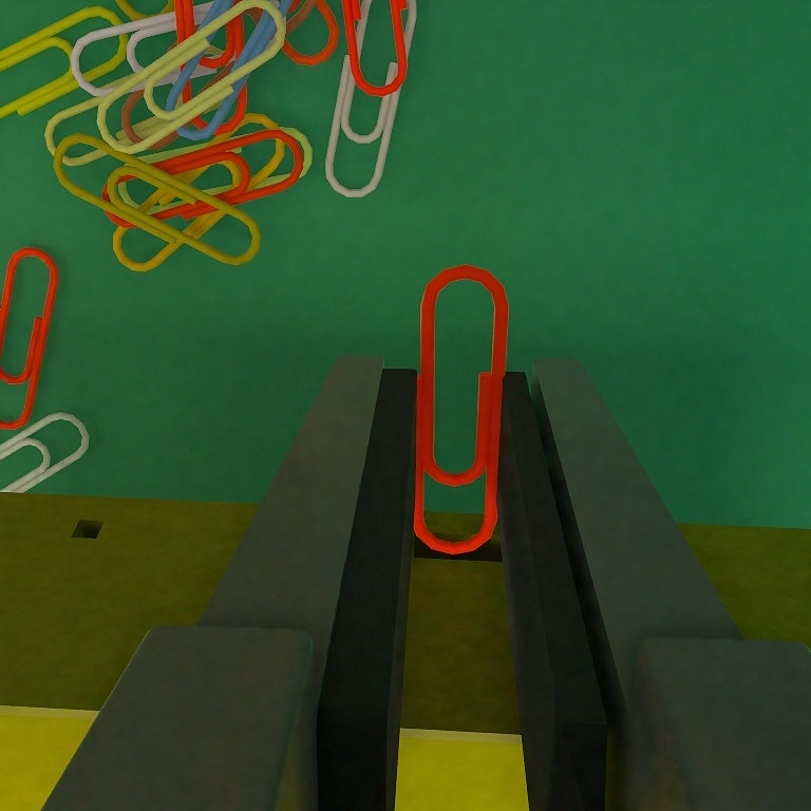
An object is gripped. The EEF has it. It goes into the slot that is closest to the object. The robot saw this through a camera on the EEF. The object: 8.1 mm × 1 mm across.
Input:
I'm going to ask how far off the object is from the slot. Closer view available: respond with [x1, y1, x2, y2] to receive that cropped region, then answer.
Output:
[230, 230, 730, 730]
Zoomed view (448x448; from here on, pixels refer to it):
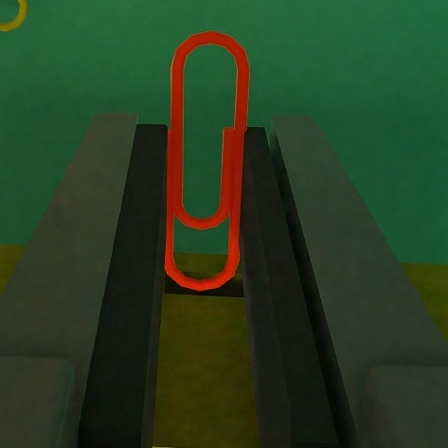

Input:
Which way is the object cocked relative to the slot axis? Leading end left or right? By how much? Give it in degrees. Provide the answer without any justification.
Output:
right, 1°

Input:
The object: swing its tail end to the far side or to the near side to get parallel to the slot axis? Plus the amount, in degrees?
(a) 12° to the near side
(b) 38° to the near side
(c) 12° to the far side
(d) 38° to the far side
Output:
a

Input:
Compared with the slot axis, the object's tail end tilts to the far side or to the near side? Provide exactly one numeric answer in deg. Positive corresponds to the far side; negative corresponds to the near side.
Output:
12

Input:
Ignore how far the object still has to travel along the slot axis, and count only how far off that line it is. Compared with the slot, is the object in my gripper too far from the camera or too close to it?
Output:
It's too close to the camera.
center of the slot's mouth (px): [209, 284]
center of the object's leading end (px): [199, 290]
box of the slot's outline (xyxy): [160, 270, 258, 297]
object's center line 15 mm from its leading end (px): [203, 158]
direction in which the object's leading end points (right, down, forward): [0.00, 0.92, 0.40]
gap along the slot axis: 3 mm
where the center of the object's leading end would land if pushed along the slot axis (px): [198, 309]
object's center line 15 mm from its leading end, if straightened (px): [205, 174]
